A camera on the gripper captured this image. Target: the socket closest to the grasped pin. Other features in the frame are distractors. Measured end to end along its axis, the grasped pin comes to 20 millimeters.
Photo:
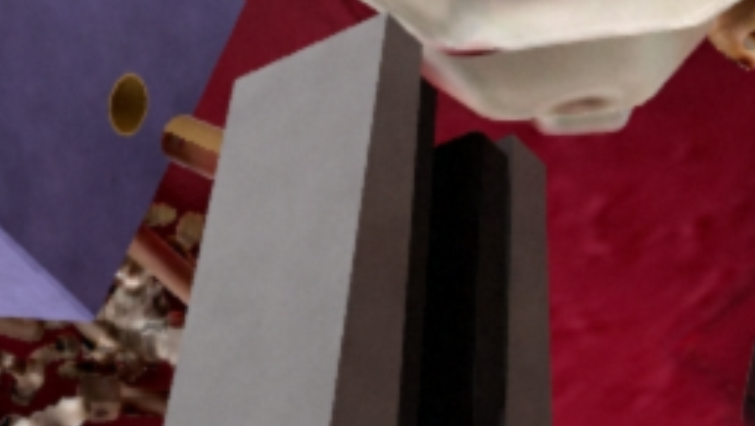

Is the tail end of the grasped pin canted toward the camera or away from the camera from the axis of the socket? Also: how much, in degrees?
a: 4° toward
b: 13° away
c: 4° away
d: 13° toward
d
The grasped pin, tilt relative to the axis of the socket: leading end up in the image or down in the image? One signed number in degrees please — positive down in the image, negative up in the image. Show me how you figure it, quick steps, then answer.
Leading end at (173, 134)
10 mm back along its center line: (247, 170)
If it were straight, that would be at (272, 132)
The difference has a component of 36.9 px down in the image
At about 13.33 px/mm, that's 36.9 / 13.33 = 2.8 mm
Its tail end leans asin(2.8 / 10) = 16° that way, so its leading end points up in the image
Answer: -16
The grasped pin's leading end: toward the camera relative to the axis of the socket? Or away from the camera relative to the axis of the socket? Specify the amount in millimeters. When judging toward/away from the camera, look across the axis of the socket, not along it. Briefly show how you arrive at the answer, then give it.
Leading end at (173, 134), socket at (128, 104)
Gap along the axis ≈ 6.9 mm
Pushed straight in, it lands at (109, 135)
Its miss has a component of 19.5 px toward the camera
Scale that way ≈ 8.44 px/mm
Offset = 19.5 / 8.44 = 2.3 mm
Answer: toward, 2.3 mm
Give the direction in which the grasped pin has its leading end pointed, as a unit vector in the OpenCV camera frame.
[-0.57, -0.24, 0.79]
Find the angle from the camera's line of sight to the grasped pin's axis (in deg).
38°
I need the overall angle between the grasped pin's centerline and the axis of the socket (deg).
21°
